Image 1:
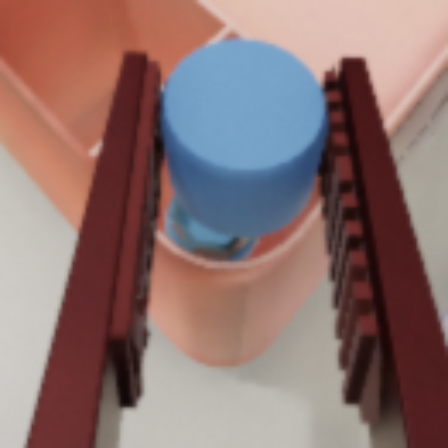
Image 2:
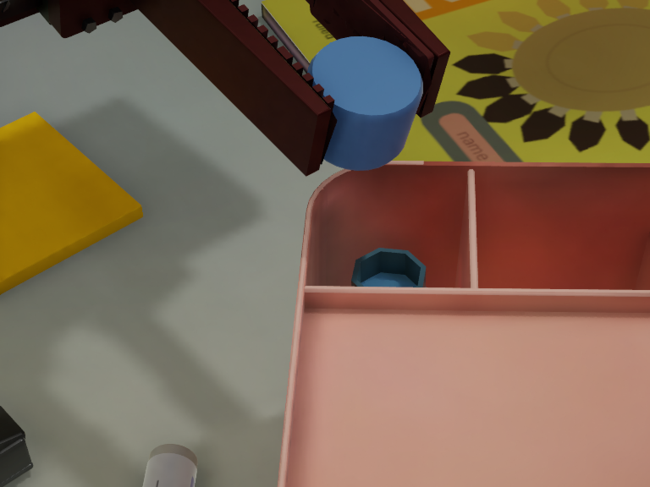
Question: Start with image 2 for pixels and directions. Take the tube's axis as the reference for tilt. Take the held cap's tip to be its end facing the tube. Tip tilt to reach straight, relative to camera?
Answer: 9° toward the camera.
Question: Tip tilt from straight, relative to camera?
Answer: 9° away from the camera.
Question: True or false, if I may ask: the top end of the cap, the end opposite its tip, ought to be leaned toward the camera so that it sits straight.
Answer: False
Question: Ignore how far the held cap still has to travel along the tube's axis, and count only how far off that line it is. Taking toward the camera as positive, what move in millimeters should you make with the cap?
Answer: 4.4 mm
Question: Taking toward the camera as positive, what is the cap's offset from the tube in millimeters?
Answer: -4.4 mm
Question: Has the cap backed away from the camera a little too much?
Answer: Yes
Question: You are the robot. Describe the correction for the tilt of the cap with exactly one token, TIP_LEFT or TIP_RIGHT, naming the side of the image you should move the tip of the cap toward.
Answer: TIP_RIGHT
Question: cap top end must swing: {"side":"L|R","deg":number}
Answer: {"side":"L","deg":9}
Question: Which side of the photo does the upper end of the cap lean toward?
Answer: The right.
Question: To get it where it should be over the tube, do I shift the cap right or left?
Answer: right
